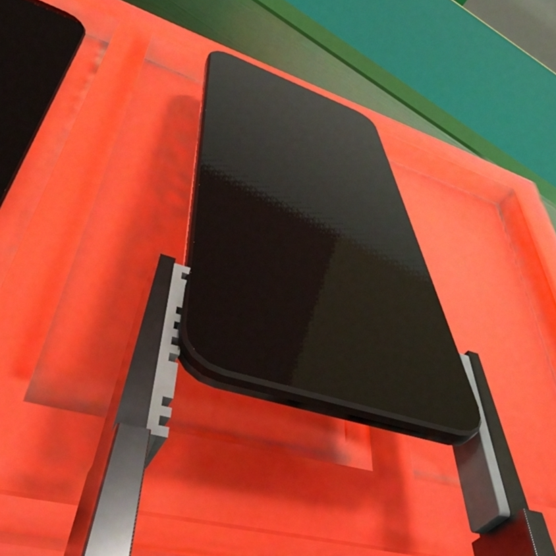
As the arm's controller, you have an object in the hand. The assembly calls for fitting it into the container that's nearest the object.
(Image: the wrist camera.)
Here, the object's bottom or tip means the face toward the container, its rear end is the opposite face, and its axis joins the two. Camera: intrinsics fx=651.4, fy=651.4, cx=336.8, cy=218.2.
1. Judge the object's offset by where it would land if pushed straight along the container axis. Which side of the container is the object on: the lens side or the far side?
the lens side
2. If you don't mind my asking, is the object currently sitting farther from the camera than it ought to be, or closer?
closer
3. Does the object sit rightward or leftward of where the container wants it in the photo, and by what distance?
Rightward, 17.9 mm
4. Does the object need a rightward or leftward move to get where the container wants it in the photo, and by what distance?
Leftward, 17.9 mm
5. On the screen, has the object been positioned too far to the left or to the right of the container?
It has been positioned too far to the right.
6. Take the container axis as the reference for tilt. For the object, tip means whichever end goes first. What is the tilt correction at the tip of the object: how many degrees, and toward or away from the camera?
8° away from the camera
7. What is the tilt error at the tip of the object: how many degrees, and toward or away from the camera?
8° toward the camera
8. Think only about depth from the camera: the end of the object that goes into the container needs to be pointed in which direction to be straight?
Away from the camera
